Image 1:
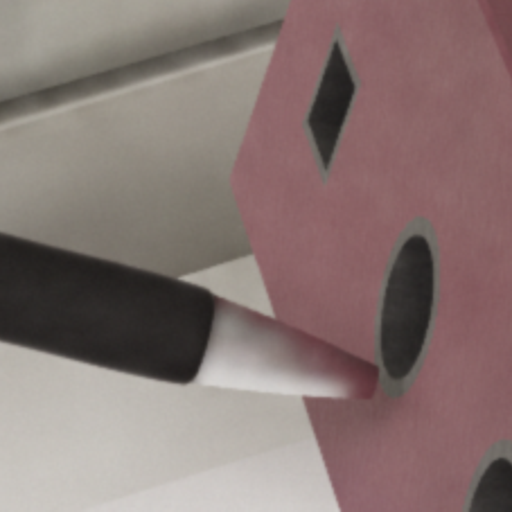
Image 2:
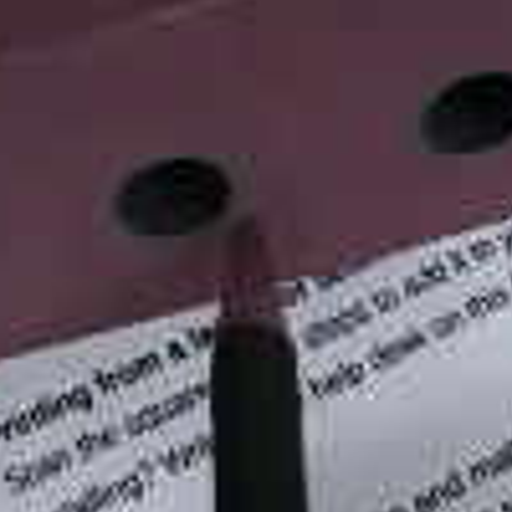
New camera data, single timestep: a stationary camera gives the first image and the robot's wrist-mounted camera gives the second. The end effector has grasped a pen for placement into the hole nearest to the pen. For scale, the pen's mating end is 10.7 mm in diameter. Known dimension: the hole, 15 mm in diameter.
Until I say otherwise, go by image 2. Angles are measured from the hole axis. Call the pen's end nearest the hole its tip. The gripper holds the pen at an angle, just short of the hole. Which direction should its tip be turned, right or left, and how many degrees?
Left, 10.3 degrees

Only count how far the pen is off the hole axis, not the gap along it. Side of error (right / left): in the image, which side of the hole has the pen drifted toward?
Right

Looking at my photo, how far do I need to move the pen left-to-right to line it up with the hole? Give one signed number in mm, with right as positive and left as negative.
-8 mm

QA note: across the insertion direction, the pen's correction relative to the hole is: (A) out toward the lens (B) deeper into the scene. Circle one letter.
A
